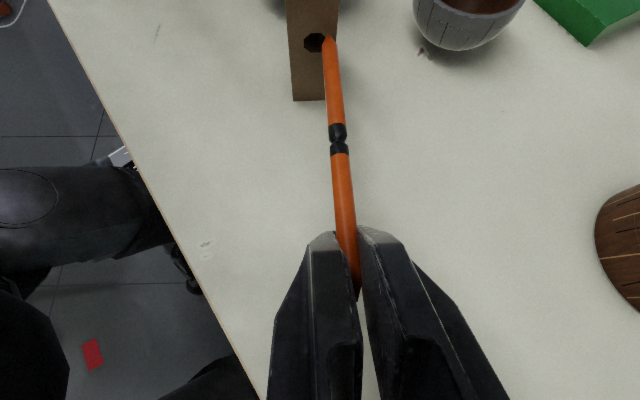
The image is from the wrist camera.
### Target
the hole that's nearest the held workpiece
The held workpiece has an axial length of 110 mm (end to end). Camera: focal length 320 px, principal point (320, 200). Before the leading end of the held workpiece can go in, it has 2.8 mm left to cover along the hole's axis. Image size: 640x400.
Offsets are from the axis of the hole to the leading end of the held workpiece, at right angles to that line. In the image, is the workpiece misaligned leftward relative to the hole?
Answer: No
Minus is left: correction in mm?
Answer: -6 mm
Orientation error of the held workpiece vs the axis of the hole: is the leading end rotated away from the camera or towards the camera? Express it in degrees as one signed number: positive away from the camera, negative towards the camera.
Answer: 4
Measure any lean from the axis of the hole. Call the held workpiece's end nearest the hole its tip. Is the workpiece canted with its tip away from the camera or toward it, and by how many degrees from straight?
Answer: Tip away from the camera, 4°
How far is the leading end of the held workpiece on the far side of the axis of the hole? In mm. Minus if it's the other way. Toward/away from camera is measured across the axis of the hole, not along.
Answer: -4
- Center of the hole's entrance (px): (315, 43)
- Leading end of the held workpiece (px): (328, 37)
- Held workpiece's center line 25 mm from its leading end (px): (332, 80)
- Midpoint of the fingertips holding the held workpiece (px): (345, 238)
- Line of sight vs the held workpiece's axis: 38°
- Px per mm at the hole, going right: 2.2
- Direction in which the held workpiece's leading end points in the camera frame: [-0.05, -0.90, 0.43]
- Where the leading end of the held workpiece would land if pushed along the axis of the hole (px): (328, 33)
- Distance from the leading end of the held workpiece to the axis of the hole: 7 mm
